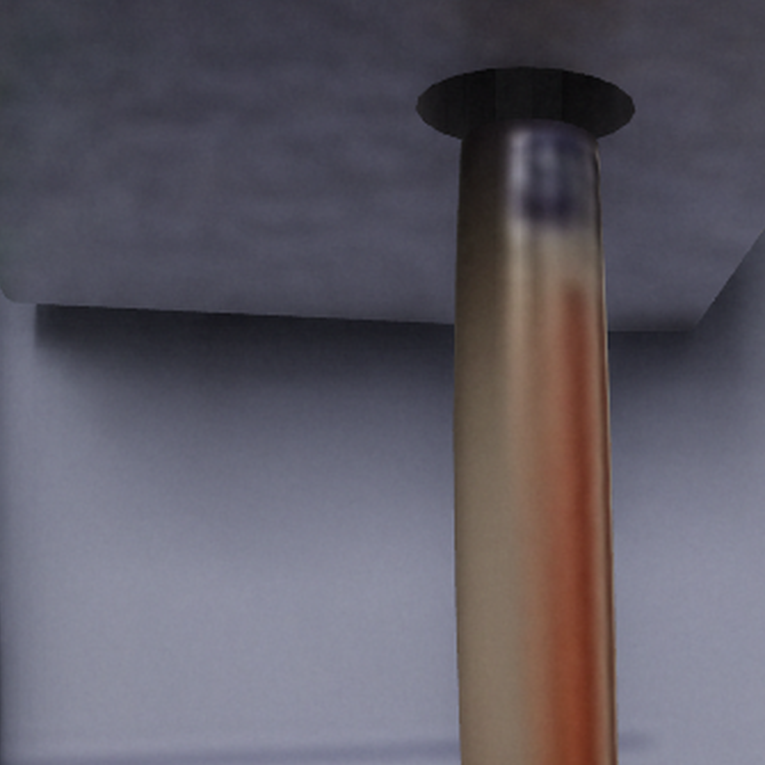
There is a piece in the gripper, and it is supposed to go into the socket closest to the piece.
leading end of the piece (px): (529, 143)
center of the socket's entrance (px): (525, 109)
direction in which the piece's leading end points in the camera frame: [-0.02, -0.99, 0.15]
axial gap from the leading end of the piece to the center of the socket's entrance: 3.2 mm
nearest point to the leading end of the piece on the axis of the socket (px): (525, 154)
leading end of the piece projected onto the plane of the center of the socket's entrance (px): (529, 98)

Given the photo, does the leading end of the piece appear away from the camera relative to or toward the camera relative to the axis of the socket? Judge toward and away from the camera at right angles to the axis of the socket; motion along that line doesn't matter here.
toward
